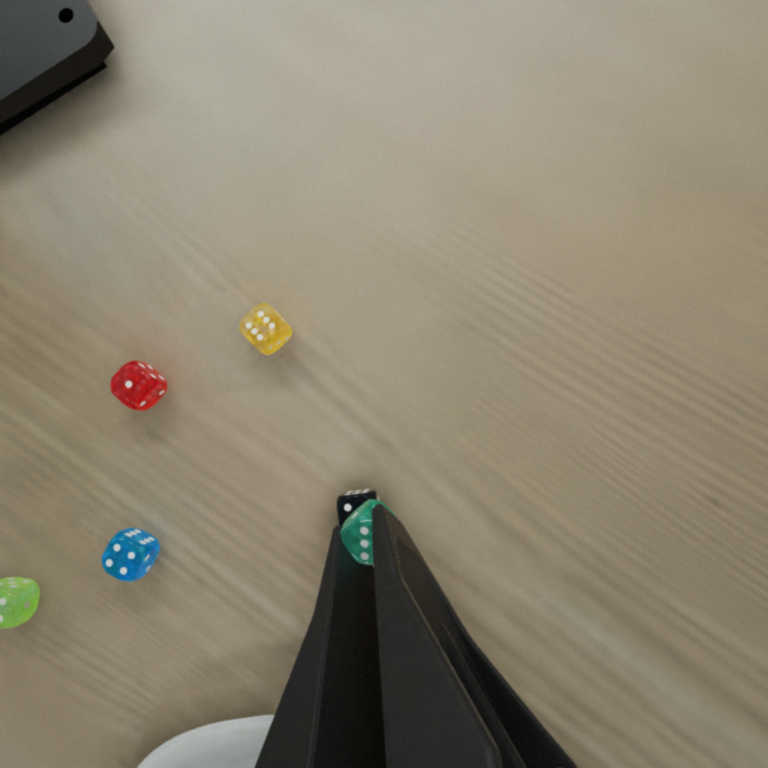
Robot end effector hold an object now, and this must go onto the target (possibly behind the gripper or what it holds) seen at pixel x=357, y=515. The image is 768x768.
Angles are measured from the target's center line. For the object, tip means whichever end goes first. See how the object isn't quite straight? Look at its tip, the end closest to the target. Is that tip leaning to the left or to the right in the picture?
Right
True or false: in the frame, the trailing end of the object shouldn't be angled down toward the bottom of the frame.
True
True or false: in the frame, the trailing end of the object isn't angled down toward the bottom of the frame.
False
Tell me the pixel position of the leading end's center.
[375, 520]
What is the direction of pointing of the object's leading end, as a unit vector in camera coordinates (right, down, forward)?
[0.22, -0.24, 0.95]
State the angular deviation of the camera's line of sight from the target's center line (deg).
12
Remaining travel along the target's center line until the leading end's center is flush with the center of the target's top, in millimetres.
Unclear when looking along the axis: roughly 1 to 20 mm. A look from the side would settle it.
